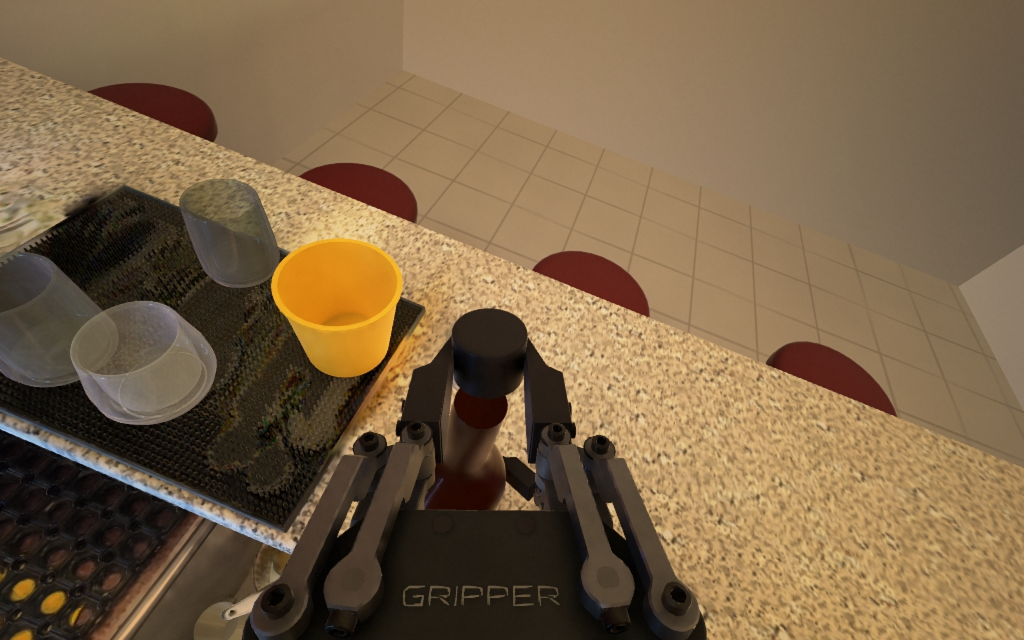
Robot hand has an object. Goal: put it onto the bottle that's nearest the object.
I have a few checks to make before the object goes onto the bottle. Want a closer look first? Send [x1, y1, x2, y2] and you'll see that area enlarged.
[370, 280, 550, 460]
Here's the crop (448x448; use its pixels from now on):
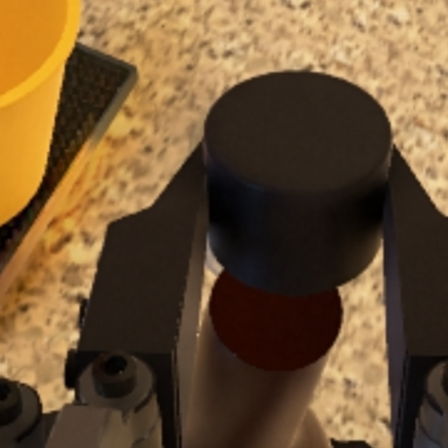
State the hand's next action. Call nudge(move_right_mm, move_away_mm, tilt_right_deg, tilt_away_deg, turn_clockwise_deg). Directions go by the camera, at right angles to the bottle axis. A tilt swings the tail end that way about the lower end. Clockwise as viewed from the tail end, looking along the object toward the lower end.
nudge(1.8, 4.4, 12, -11, 0)
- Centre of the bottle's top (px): (277, 305)
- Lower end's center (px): (295, 228)
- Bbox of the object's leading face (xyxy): [207, 168, 382, 295]
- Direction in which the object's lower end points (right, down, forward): [-0.06, 0.78, 0.62]
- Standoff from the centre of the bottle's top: 37 mm
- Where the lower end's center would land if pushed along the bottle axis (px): (263, 320)
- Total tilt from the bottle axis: 16.3 deg
